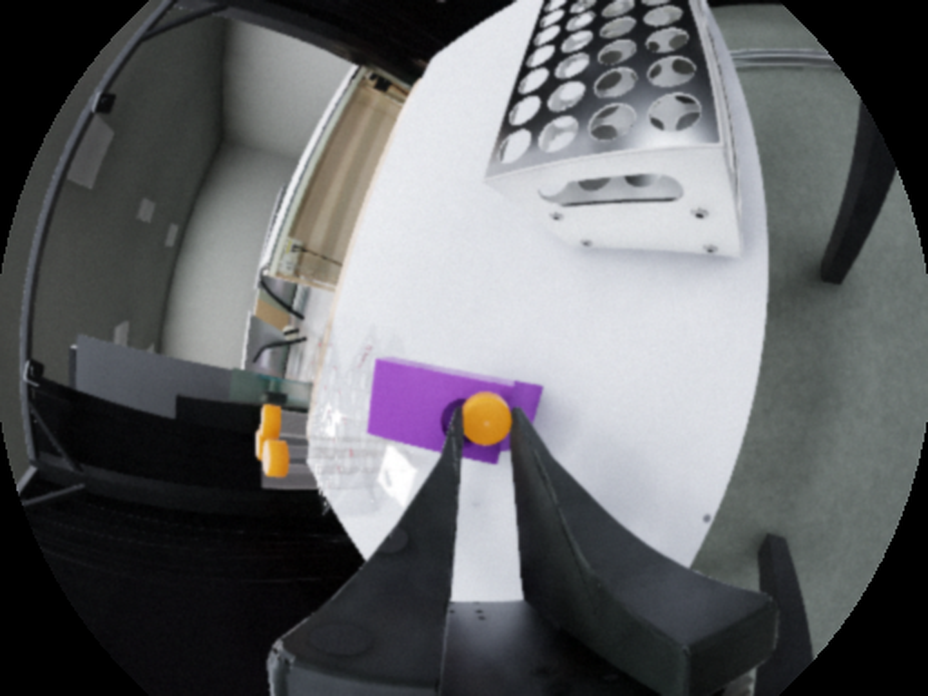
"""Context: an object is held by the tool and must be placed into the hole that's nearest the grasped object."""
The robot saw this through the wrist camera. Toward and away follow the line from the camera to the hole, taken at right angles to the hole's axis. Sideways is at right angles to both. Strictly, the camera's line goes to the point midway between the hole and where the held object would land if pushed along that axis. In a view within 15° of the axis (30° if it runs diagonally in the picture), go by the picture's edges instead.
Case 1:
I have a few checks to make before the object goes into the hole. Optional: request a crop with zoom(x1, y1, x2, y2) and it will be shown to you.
zoom(380, 340, 570, 530)
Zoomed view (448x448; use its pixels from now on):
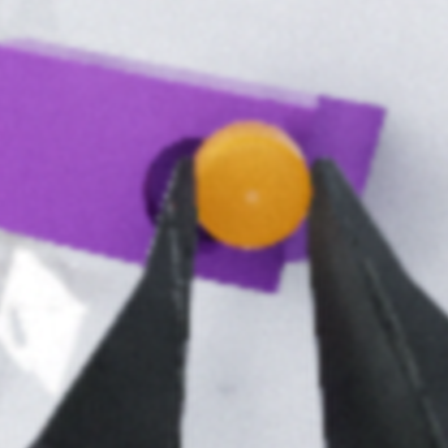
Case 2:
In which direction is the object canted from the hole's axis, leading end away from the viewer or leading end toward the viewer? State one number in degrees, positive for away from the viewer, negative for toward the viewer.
0
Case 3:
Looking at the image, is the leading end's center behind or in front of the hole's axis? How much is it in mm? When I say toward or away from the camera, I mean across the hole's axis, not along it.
In front, 9 mm
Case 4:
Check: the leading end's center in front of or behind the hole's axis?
In front
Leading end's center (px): (248, 176)
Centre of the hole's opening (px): (203, 196)
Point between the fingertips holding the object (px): (255, 152)
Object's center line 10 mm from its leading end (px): (251, 194)
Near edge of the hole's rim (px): (229, 142)
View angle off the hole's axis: 18°
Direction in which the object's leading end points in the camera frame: [0.01, -0.12, 0.99]
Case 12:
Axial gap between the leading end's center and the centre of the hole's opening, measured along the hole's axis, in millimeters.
Can't tell exactly at this size: probably 0 to 11 mm. A closer look would help.
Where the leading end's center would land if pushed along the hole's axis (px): (250, 170)
